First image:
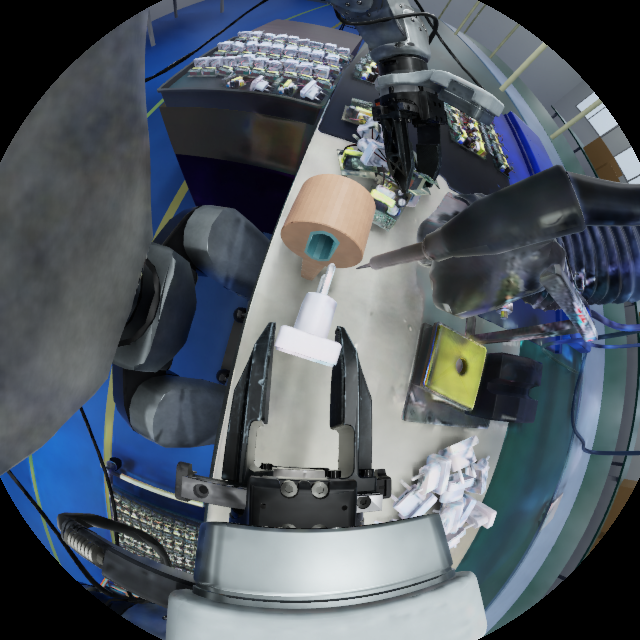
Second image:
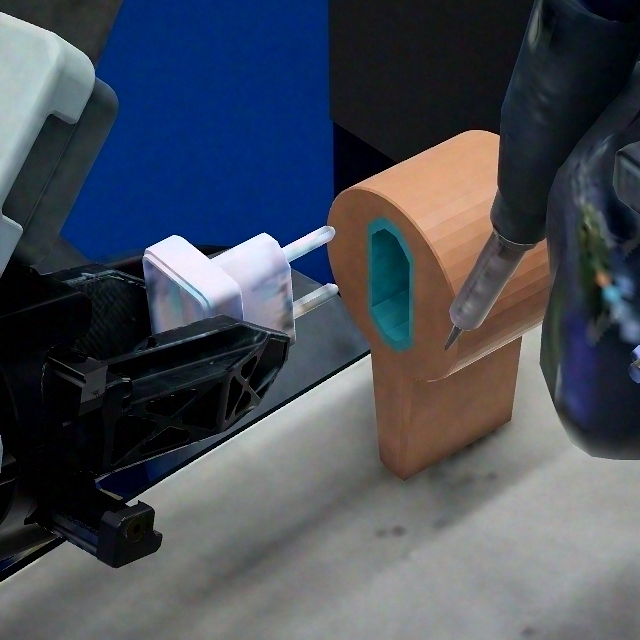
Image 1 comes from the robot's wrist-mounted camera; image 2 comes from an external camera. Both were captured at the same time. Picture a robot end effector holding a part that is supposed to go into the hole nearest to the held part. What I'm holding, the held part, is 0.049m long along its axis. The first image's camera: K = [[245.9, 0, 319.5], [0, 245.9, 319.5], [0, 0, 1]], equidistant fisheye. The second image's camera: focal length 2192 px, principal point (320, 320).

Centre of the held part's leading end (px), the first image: (328, 269)
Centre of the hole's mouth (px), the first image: (320, 247)
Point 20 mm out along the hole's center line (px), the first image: (311, 273)
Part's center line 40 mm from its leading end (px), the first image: (305, 341)
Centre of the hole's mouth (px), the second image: (390, 285)
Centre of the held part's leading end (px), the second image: (334, 259)
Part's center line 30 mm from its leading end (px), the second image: (240, 309)
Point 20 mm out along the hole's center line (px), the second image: (332, 315)
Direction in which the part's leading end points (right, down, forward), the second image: [0.79, -0.43, 0.44]
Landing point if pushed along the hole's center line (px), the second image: (407, 222)
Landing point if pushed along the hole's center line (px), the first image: (340, 233)

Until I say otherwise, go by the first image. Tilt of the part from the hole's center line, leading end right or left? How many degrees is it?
0°

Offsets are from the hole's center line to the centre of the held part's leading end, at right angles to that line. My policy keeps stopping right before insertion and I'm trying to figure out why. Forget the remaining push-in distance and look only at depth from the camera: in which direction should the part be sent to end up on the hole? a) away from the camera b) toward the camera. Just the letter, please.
a

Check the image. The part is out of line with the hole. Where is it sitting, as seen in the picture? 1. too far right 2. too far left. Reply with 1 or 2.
1

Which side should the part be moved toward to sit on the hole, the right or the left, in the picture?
left
